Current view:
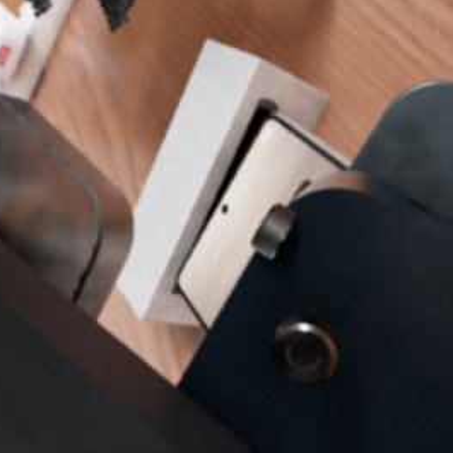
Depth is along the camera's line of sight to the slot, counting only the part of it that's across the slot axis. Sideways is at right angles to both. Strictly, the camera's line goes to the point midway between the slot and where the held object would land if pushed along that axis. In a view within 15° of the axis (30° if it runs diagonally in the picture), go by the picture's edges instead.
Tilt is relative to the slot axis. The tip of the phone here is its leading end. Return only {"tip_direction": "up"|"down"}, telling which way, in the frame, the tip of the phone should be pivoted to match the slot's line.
{"tip_direction": "down"}
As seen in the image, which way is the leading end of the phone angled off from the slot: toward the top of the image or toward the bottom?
top
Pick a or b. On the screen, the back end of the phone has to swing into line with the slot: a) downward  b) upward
b
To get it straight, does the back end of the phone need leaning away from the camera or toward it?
Toward the camera
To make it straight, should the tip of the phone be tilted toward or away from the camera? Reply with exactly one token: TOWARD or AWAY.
AWAY
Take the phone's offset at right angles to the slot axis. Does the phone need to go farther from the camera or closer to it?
Farther from the camera, by 5.0 mm.
